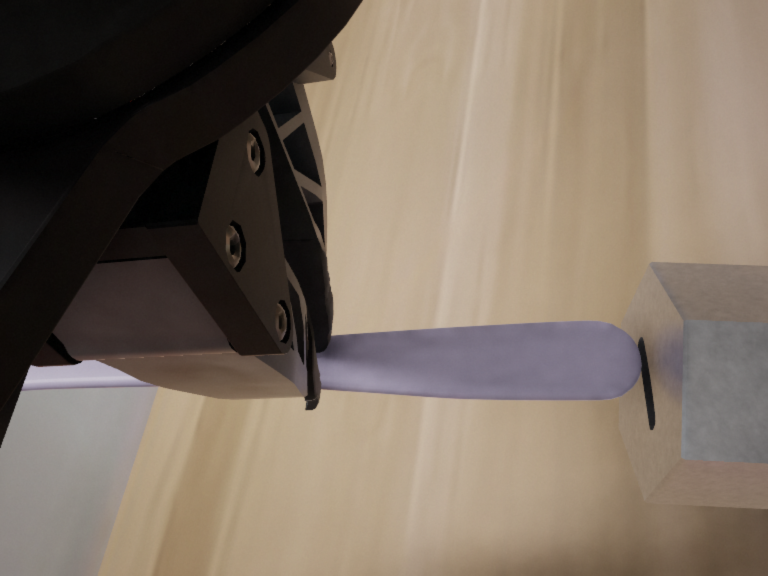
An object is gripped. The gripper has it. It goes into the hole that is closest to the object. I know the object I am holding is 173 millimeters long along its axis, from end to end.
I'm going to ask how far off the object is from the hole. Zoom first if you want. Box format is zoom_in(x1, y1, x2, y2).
zoom_in(290, 146, 720, 576)
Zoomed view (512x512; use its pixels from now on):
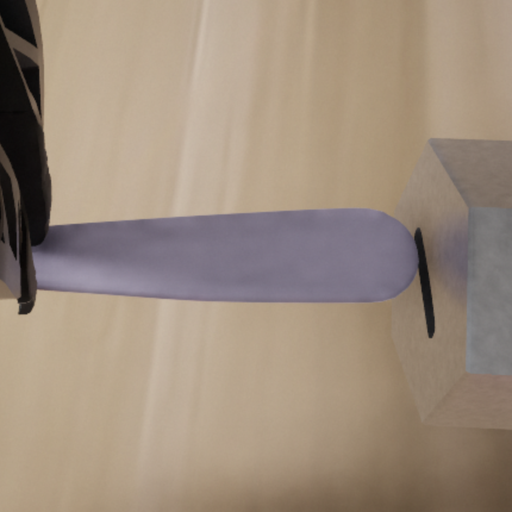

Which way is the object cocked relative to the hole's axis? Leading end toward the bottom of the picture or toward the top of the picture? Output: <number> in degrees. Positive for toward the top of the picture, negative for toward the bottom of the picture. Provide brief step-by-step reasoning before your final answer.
Leading end at [417, 254]
50 mm back along its center line: [147, 251]
If it were straight, that would be at [147, 243]
The difference has a component of 7.7 px toward the bottom of the picture
At about 5.29 px/mm, that's 7.7 / 5.29 = 1.5 mm
Its tail end leans asin(1.5 / 50) = 2° that way, so its leading end points toward the top of the picture
So: 2

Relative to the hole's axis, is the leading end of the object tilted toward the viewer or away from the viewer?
Toward

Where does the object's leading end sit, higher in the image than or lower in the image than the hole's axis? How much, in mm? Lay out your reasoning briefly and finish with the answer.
Leading end at [417, 254], hole at [424, 280]
Gap along the axis ≈ 1.8 mm
Pushed straight in, it lands at [427, 255]
Its miss has a component of 25.2 px toward the top of the picture
Scale that way ≈ 5.42 px/mm
Offset = 25.2 / 5.42 = 4.6 mm
So: 4.6 mm higher
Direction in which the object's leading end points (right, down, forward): [0.99, 0.00, -0.11]
